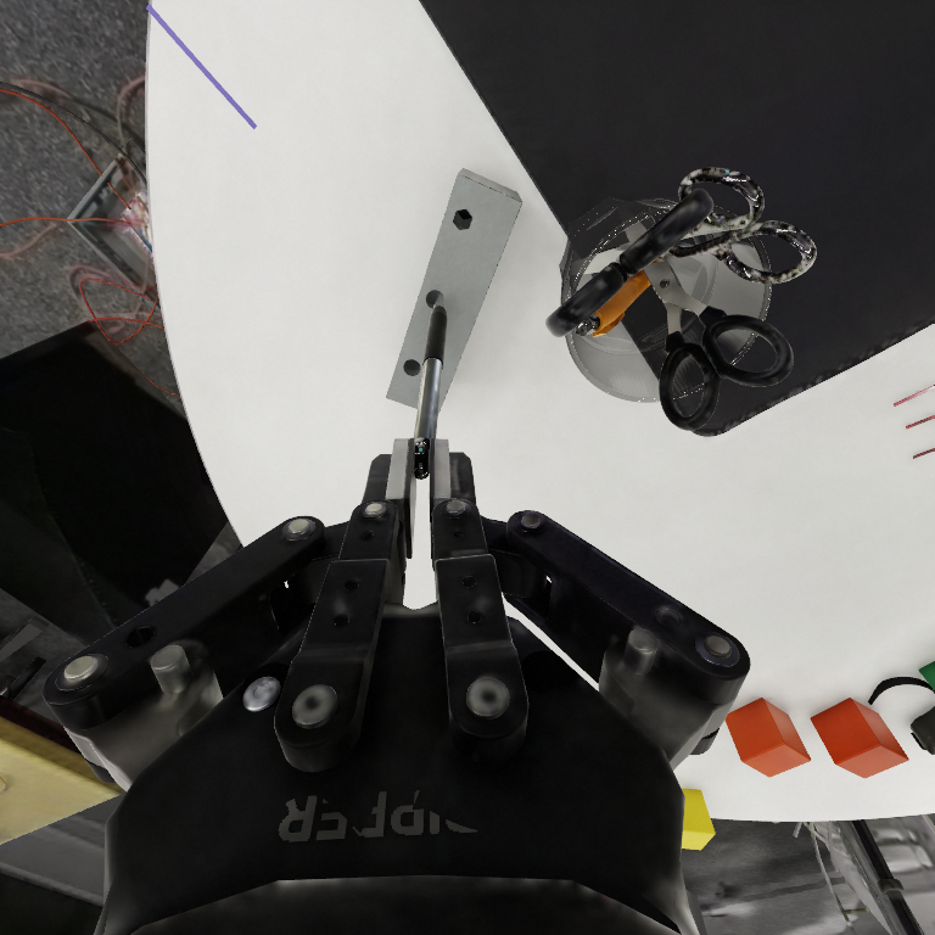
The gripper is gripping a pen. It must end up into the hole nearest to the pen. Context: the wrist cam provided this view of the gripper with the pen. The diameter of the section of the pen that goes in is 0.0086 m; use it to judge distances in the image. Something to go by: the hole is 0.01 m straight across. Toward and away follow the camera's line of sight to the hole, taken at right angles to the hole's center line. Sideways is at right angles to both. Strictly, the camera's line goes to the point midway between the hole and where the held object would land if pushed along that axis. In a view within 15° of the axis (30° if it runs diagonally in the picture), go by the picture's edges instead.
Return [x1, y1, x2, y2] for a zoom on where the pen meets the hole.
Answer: [370, 210, 500, 340]
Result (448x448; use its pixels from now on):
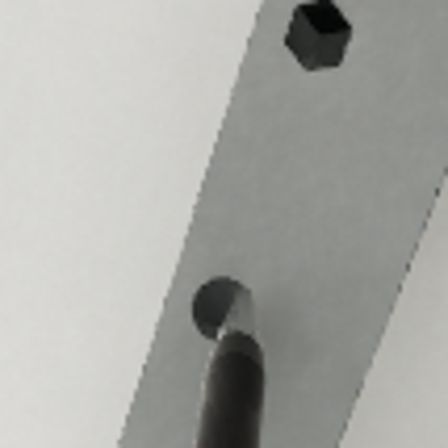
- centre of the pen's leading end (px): (245, 293)
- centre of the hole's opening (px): (224, 311)
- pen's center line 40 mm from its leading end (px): (229, 424)
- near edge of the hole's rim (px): (234, 279)
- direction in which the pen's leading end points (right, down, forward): [0.01, -0.69, 0.73]
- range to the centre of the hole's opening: 27.6 cm
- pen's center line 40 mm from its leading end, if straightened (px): (219, 373)
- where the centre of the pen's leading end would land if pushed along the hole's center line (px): (247, 287)
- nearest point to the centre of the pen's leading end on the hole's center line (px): (221, 318)
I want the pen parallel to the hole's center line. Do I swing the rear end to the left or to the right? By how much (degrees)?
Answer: left, 5°
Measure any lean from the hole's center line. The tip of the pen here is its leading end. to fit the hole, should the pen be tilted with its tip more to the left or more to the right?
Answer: right
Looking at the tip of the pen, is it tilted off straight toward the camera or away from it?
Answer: Toward
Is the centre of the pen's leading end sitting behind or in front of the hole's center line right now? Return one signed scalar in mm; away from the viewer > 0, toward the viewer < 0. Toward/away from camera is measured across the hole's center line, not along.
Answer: -4.6
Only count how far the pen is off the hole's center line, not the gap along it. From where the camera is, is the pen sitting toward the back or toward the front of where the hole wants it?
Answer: front
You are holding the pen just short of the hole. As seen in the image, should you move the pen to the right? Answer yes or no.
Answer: No
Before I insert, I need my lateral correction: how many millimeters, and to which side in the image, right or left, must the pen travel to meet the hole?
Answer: 2.1 mm, left
